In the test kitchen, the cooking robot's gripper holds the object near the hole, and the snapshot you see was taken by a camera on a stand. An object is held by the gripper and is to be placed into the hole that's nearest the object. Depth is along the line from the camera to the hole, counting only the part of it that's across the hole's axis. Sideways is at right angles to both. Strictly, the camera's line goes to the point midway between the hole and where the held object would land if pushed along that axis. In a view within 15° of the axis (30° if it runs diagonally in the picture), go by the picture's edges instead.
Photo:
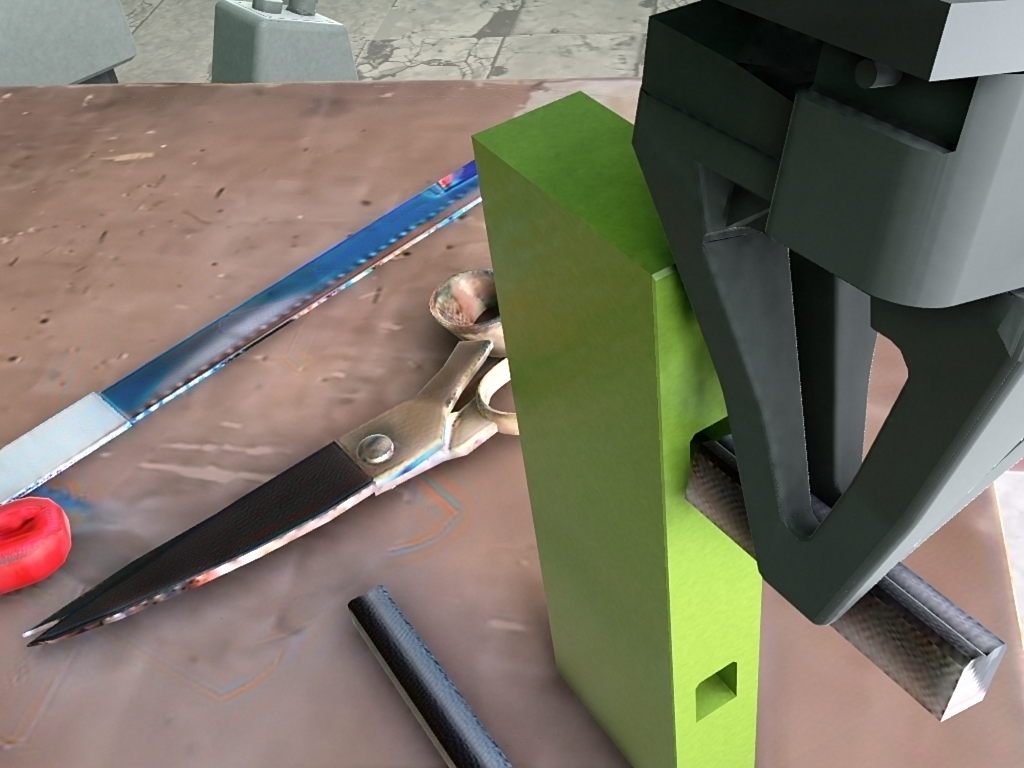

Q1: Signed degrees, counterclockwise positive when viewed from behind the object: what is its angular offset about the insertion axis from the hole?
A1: -16
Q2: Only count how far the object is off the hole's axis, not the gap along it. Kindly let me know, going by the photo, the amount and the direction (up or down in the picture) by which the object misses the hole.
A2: Down, 2.4 mm
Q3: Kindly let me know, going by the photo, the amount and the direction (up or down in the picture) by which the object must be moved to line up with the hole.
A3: Up, 2.4 mm
